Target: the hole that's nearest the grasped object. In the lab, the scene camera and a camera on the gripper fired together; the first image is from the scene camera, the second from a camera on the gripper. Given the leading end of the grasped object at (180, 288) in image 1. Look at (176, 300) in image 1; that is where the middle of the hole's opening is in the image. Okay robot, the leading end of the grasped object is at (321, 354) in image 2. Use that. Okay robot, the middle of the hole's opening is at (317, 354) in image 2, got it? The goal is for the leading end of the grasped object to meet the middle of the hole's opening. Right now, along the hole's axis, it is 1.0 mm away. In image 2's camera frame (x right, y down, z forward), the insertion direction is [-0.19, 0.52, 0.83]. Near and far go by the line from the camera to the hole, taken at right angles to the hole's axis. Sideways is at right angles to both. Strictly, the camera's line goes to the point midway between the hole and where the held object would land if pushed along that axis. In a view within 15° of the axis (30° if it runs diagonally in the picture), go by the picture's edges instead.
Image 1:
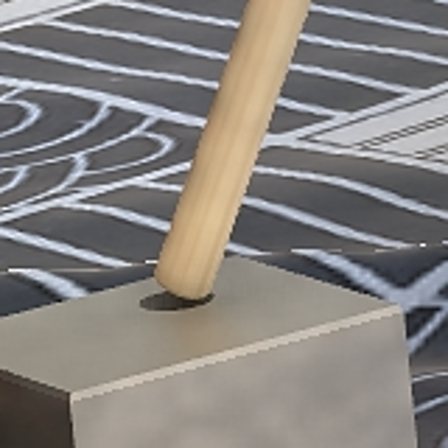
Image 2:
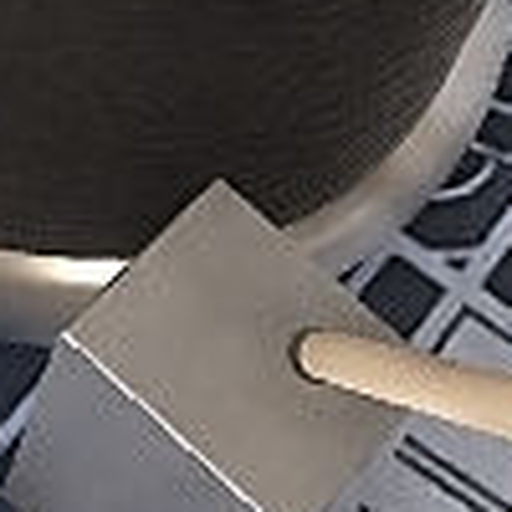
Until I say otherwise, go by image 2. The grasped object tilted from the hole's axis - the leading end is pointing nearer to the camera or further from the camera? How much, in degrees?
further, 22°
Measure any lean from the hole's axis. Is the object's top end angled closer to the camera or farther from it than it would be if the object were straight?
It's angled closer to the camera.
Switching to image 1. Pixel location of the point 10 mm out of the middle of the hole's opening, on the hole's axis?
(163, 183)
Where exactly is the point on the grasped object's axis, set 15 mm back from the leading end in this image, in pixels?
(236, 126)
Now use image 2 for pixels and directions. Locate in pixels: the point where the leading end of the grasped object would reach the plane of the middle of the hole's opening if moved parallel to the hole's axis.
(320, 357)
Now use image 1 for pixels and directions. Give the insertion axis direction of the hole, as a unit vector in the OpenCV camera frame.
[0.12, 0.96, 0.25]
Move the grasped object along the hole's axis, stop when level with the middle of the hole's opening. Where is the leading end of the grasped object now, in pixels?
(181, 299)
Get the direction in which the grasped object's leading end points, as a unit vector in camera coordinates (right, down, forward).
[-0.28, 0.88, 0.39]
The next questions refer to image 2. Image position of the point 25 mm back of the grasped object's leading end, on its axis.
(373, 368)
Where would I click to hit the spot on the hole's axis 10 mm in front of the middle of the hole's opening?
(337, 317)
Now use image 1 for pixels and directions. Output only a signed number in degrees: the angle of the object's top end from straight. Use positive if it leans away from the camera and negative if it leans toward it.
-8
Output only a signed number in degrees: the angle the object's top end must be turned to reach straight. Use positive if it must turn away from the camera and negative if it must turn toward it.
8
